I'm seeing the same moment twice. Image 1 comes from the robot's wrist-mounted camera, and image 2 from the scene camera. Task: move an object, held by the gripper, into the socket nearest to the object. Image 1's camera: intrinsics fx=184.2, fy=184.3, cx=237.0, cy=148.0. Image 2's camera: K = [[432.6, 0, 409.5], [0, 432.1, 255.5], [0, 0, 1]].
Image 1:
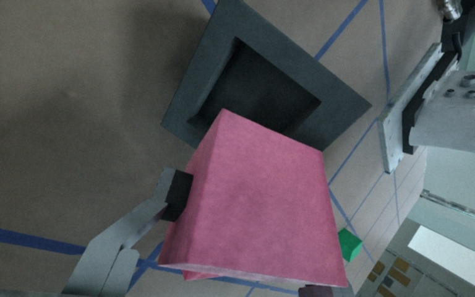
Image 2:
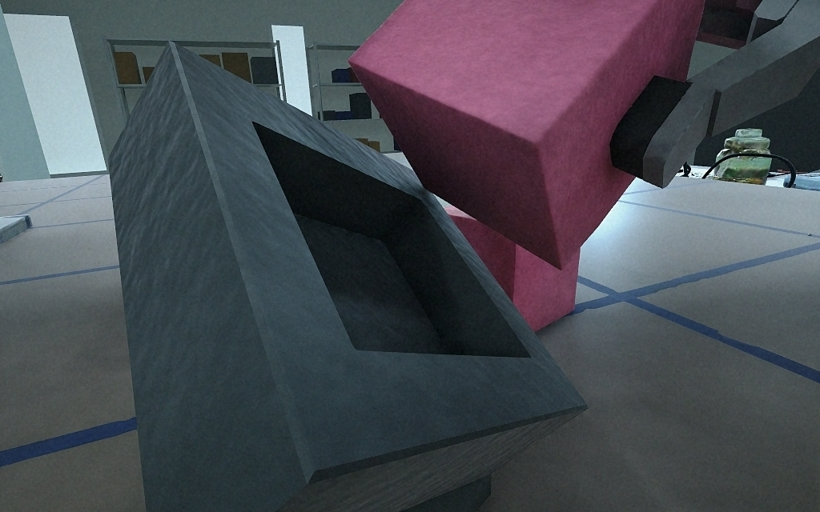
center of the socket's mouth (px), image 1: (247, 112)
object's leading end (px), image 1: (246, 157)
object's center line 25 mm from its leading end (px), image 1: (243, 197)
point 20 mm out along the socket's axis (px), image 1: (242, 122)
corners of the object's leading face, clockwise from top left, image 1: (220, 105), (321, 150), (261, 187), (187, 163)
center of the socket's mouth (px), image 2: (400, 247)
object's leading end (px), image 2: (461, 174)
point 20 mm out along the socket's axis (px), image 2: (458, 186)
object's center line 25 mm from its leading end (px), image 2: (518, 108)
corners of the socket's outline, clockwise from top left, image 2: (251, 120), (421, 199), (531, 357), (355, 355)
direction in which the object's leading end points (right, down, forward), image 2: [-0.64, 0.76, -0.11]
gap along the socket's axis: 18.6 mm
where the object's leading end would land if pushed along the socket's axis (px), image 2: (416, 222)
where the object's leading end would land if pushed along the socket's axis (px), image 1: (250, 145)

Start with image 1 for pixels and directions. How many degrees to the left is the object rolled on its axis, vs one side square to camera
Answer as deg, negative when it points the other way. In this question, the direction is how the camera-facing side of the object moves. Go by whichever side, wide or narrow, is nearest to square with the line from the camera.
-26.5

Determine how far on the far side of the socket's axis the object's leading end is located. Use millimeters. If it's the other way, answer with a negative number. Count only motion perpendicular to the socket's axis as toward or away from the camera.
20.3

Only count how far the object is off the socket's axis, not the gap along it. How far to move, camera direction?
20.3 mm toward the camera.

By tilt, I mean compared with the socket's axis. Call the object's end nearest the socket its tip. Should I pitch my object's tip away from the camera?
Yes.

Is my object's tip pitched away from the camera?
No.

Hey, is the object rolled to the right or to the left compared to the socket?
left

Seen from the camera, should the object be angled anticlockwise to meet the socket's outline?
No

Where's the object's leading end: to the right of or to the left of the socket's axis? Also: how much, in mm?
right, 10.1 mm

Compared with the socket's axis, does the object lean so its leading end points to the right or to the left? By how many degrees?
left, 12.7°

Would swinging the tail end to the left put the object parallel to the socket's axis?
yes

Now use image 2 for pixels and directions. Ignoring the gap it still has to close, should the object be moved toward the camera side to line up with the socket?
Yes
